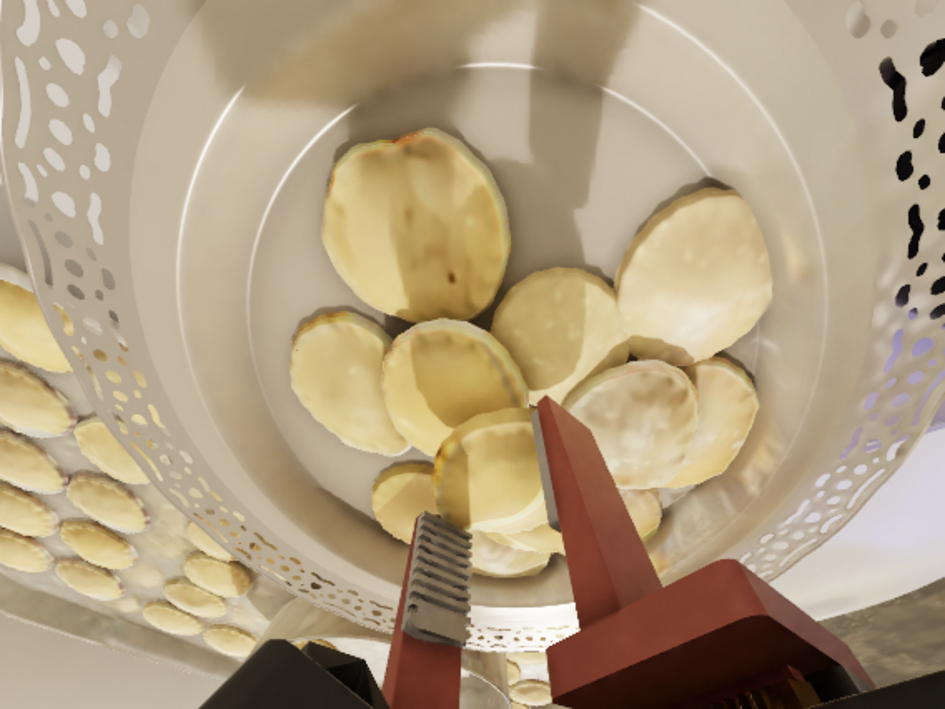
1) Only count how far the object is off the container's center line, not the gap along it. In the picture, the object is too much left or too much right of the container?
Too much right

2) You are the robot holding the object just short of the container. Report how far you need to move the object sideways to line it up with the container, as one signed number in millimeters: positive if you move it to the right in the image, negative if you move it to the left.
-12 mm

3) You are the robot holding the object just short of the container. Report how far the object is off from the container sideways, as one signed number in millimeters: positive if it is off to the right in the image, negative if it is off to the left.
+12 mm

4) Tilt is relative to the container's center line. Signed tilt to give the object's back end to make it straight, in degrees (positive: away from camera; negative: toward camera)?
-5°

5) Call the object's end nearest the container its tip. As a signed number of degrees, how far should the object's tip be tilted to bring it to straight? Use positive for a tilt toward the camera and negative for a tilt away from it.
-5°

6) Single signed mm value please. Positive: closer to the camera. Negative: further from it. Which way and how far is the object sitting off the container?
-10

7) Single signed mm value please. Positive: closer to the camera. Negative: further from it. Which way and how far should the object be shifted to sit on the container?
10

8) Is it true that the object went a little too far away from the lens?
Yes

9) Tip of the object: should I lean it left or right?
Right.

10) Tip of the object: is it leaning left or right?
Left.

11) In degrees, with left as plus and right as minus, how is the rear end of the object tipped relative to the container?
-7°
